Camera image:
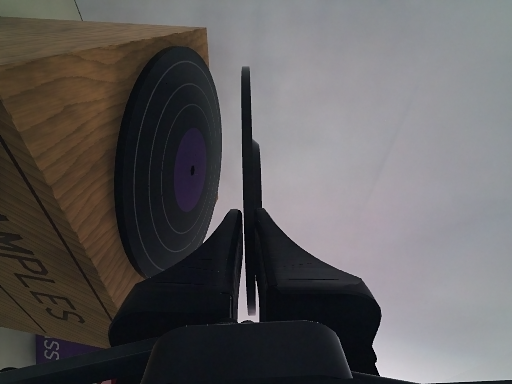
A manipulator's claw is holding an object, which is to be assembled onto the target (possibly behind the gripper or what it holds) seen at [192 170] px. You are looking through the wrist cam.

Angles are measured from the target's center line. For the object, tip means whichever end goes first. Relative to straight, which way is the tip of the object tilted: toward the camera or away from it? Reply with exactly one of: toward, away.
toward
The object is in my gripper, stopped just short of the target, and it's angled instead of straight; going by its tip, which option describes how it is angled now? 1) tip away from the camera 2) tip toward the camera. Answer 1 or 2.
2
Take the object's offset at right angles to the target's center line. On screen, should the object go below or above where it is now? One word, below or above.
above
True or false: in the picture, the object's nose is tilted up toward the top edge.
False
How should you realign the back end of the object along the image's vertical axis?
Tilt it down
